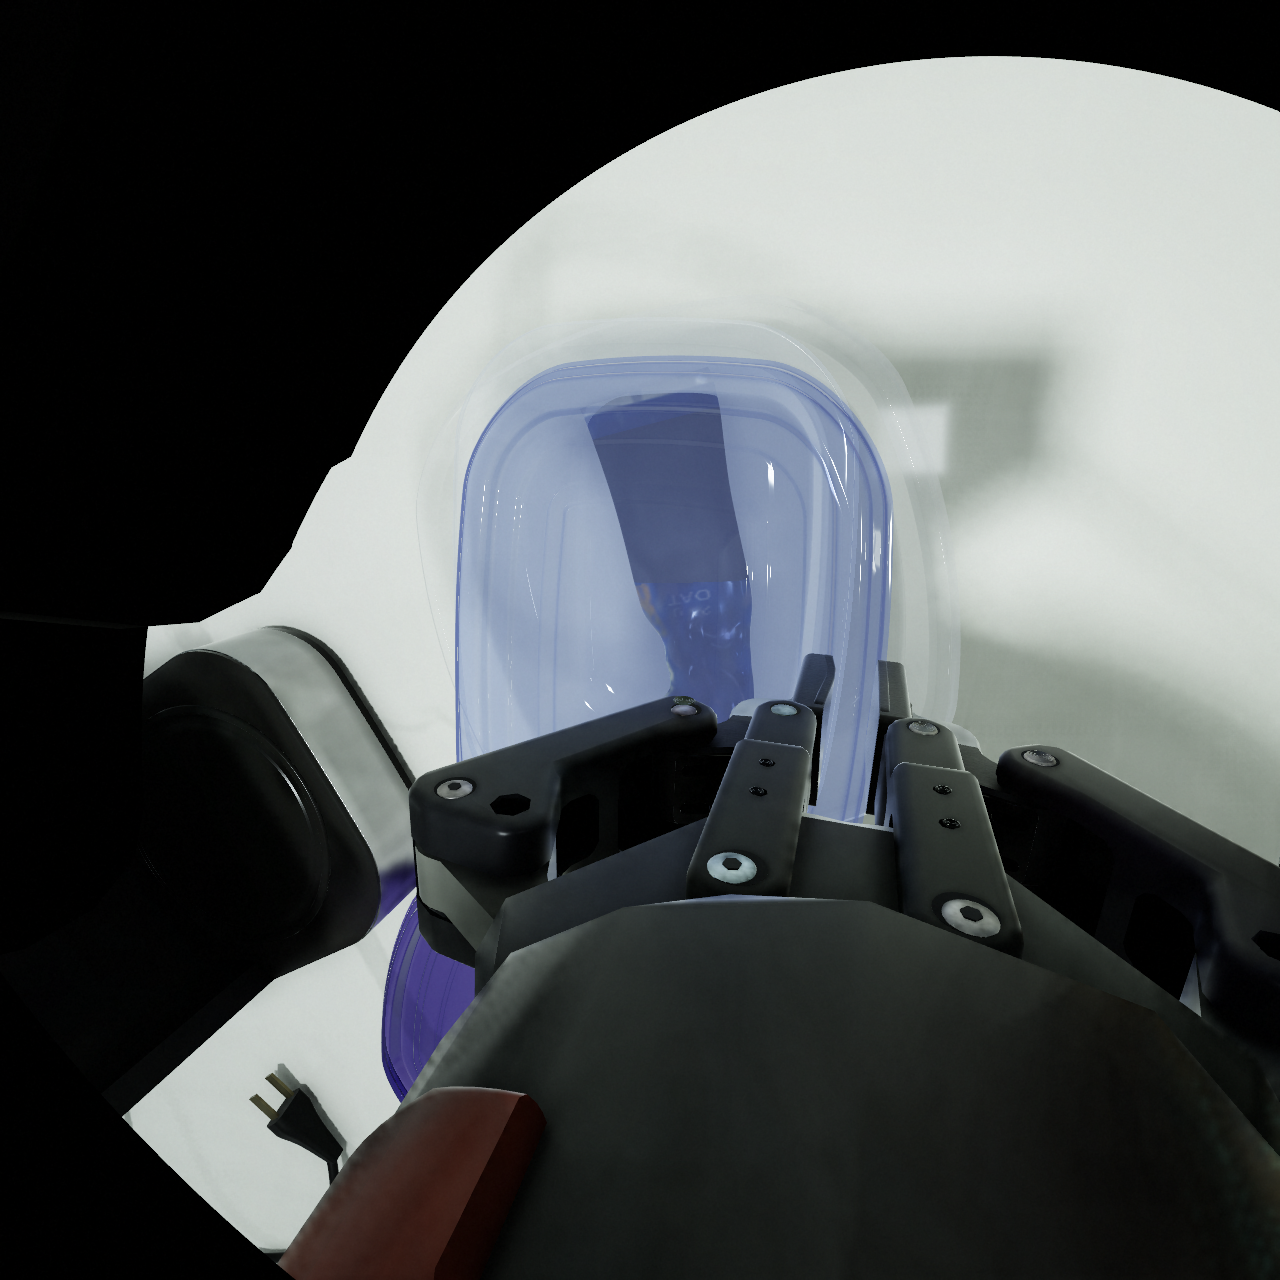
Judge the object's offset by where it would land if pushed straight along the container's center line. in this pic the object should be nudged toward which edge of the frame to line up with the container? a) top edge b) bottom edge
a
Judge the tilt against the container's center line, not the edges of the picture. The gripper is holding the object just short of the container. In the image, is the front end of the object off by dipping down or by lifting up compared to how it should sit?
down
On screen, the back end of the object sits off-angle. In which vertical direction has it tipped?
Up
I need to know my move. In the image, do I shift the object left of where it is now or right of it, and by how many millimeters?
Left of it, 7 mm
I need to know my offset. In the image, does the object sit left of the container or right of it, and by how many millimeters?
Right of it, 7 mm
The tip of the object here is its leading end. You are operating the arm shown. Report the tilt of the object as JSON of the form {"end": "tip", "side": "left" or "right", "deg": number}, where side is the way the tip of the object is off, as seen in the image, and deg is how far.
{"end": "tip", "side": "right", "deg": 3}
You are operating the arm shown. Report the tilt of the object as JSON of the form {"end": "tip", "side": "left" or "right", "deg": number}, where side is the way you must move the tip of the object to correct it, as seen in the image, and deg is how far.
{"end": "tip", "side": "left", "deg": 3}
